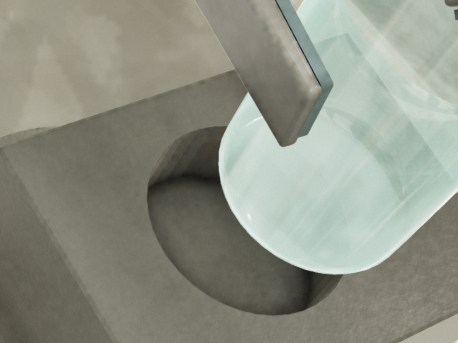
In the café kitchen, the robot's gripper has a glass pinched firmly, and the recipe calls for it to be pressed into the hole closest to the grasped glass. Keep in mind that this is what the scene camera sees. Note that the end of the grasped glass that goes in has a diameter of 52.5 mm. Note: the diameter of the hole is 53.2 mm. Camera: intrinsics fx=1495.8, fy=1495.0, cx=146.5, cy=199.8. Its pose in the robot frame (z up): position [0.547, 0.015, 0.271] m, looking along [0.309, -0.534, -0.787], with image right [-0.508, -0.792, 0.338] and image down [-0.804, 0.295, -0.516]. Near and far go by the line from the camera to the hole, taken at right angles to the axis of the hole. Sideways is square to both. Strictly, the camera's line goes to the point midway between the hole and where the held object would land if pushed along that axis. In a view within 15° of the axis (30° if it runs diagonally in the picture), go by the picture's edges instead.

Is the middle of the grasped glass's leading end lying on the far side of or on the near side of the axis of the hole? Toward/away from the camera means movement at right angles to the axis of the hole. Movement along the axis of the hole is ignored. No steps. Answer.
far side
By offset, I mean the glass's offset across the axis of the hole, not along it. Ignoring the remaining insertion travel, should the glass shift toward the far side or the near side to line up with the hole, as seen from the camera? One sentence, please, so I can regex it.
It should shift toward the near side.
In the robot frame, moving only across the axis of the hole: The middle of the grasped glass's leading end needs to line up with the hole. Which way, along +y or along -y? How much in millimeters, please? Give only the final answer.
+y, 17 mm
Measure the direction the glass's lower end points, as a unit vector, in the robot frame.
[-0.01, 0.01, -1.00]
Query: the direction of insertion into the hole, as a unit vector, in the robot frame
[0.00, 0.00, -1.00]
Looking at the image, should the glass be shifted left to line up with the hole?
Yes
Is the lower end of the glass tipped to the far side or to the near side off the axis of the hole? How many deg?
near side, 1°
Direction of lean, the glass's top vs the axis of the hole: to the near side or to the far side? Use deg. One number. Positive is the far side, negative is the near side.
1
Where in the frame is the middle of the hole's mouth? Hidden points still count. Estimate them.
[250, 217]
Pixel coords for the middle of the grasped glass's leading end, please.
[309, 189]
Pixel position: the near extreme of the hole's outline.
[194, 286]
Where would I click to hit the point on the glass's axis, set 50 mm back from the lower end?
[405, 68]
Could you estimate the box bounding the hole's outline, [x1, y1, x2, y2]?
[147, 126, 349, 315]
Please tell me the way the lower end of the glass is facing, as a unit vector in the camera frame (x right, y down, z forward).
[-0.34, 0.53, 0.78]
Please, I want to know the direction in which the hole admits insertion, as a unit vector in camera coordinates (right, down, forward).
[-0.34, 0.52, 0.79]
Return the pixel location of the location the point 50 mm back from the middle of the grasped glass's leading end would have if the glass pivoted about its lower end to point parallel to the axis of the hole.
[405, 71]
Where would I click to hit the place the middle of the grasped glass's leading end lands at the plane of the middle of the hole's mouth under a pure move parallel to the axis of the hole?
[302, 198]
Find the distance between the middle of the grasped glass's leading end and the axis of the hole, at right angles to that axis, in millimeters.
17 mm
